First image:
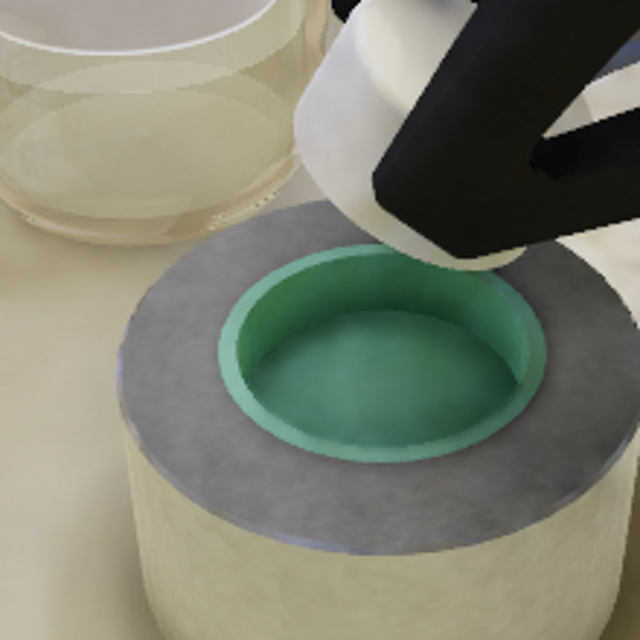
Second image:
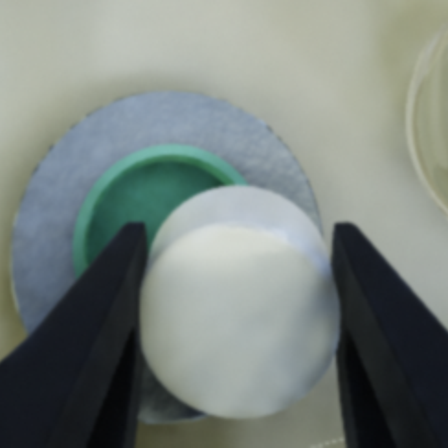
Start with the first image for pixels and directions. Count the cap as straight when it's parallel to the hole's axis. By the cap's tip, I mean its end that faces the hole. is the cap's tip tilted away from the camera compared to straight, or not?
yes
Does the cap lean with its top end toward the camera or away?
toward
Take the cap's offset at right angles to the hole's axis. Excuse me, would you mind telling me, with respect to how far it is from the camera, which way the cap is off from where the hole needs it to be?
Too far from the camera
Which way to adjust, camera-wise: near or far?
Near.
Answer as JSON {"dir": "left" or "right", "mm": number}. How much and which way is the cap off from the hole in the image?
{"dir": "right", "mm": 3.6}
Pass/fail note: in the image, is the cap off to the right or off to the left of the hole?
Off to the right
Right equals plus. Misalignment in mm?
3.6 mm
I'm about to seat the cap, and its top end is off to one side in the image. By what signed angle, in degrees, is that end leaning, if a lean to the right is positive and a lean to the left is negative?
26°
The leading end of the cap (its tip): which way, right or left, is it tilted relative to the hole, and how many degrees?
Left, 26°
